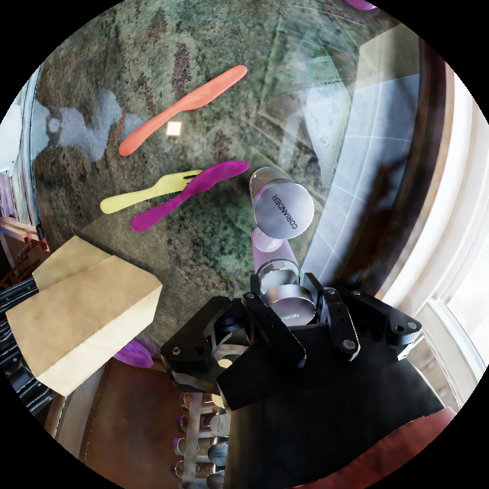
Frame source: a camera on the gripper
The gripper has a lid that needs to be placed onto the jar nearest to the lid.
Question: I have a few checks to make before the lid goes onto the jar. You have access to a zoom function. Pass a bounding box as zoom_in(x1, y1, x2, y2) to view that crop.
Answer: zoom_in(230, 230, 330, 330)
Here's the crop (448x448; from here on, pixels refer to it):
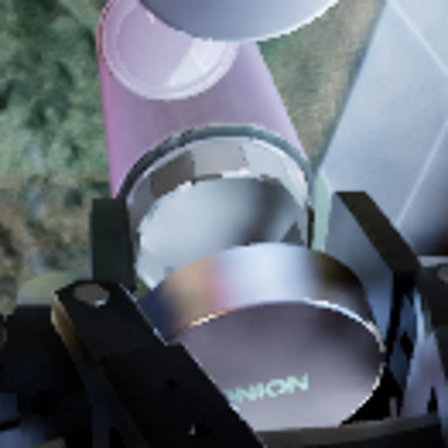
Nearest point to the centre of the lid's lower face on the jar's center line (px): (248, 340)
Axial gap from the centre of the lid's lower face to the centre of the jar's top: 26 mm
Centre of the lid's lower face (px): (247, 333)
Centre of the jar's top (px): (224, 244)
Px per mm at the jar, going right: 5.0
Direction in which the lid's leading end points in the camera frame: [0.00, -0.51, 0.86]
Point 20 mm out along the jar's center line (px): (242, 317)
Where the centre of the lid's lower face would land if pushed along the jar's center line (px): (224, 236)
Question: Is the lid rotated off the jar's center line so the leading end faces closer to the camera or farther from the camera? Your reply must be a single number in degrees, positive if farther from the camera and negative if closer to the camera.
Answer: -0.5
